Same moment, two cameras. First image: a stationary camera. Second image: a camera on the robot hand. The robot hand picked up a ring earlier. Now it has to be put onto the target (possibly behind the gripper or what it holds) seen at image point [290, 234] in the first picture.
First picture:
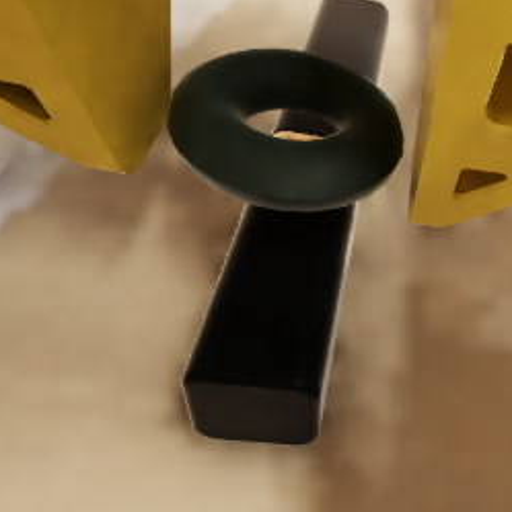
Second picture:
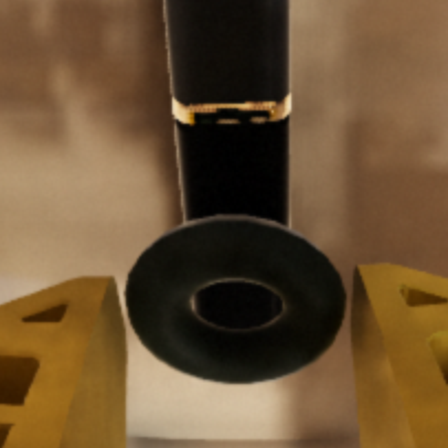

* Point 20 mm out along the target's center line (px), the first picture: (288, 101)
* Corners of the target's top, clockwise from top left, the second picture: (175, 108), (287, 104), (285, 343), (198, 346)
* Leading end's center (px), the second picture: (236, 287)
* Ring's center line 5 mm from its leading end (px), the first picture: (292, 112)
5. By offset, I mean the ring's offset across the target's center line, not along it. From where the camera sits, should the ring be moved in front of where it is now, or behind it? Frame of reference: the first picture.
in front
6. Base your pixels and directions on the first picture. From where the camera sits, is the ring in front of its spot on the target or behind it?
behind
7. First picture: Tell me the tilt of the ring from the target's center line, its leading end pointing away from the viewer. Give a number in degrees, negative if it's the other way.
-2
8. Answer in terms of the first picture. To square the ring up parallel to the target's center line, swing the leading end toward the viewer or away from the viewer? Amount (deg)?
Away, 2°
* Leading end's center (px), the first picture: (292, 148)
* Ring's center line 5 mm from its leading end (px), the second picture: (236, 317)
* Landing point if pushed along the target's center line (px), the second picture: (234, 226)
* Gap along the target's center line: 11.4 mm
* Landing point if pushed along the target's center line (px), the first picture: (292, 217)
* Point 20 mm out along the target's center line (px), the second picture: (240, 358)
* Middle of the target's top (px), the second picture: (237, 243)
